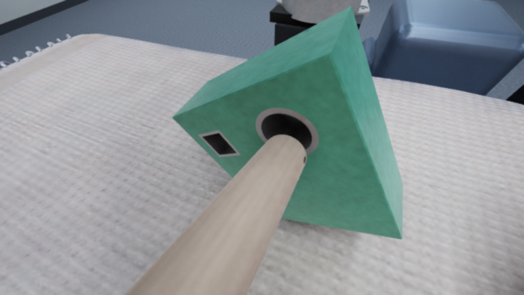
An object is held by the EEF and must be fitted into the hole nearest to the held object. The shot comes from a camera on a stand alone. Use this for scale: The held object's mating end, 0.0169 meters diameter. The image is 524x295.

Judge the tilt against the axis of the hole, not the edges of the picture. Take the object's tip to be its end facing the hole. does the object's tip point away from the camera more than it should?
yes

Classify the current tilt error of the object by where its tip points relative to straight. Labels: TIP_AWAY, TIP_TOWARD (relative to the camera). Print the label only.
TIP_AWAY

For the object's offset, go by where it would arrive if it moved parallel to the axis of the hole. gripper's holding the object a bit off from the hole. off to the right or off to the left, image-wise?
to the right

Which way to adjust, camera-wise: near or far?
Near.
